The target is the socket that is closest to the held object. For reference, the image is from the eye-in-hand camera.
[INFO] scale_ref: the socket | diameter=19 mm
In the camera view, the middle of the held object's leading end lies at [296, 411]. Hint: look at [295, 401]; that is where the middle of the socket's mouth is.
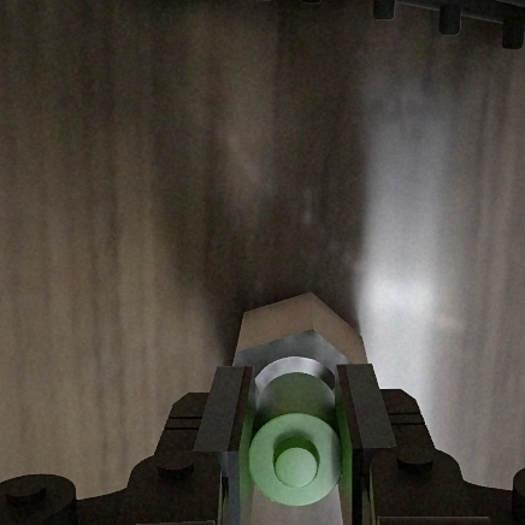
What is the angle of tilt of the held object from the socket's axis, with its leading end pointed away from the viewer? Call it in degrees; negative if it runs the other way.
6
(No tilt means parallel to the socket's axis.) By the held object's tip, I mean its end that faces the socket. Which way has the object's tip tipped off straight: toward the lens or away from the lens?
Away from the lens, by 6°.
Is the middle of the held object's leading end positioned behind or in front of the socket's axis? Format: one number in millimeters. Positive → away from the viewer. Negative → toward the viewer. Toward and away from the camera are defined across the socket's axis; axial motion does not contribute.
0.4
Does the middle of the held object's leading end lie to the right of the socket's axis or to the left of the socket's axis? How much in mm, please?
0.2 mm right
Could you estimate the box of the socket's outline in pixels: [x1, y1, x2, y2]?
[248, 356, 342, 444]
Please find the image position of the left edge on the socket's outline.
[248, 401]
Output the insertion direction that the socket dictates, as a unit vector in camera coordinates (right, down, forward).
[-0.03, -0.20, 0.98]
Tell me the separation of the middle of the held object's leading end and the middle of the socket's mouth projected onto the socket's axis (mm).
3.9
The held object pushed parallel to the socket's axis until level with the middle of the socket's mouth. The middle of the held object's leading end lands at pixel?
[296, 403]
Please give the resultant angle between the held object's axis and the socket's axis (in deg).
6
